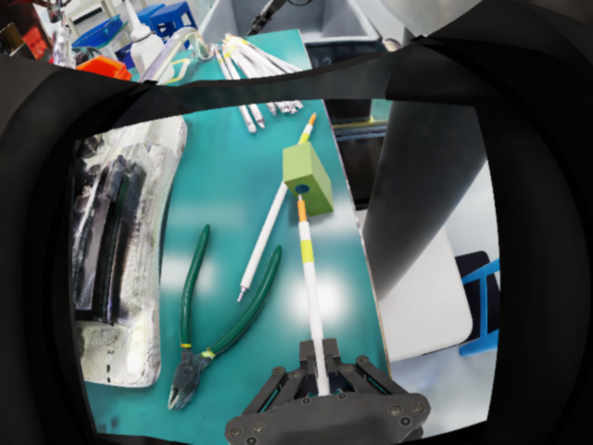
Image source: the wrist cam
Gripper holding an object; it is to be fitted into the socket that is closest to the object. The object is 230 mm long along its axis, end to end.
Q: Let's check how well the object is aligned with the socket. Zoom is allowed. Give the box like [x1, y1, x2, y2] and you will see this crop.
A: [240, 150, 340, 250]
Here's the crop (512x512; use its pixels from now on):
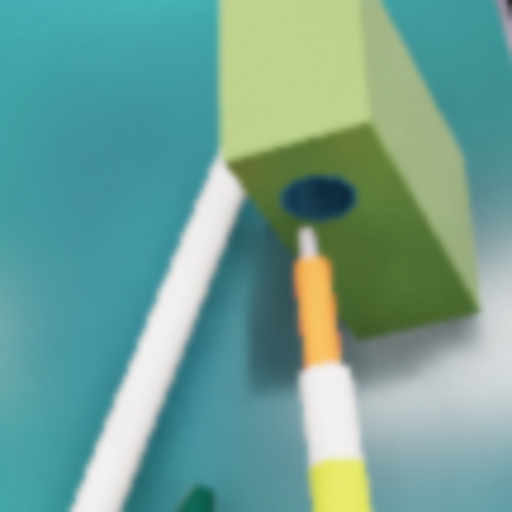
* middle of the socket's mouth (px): (319, 198)
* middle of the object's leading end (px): (306, 231)
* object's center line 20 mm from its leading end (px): (321, 343)
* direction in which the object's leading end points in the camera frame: [-0.10, -0.87, 0.48]
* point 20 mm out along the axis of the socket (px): (324, 311)
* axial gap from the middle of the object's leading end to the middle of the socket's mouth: 2 mm
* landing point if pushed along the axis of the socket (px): (306, 218)
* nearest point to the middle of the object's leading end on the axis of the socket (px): (319, 211)
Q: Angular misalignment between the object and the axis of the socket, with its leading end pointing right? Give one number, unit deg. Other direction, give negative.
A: -4
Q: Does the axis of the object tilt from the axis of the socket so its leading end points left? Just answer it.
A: yes
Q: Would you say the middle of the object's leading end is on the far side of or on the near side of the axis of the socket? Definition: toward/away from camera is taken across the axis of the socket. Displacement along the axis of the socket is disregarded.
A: far side
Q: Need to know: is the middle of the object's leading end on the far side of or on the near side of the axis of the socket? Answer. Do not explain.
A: far side
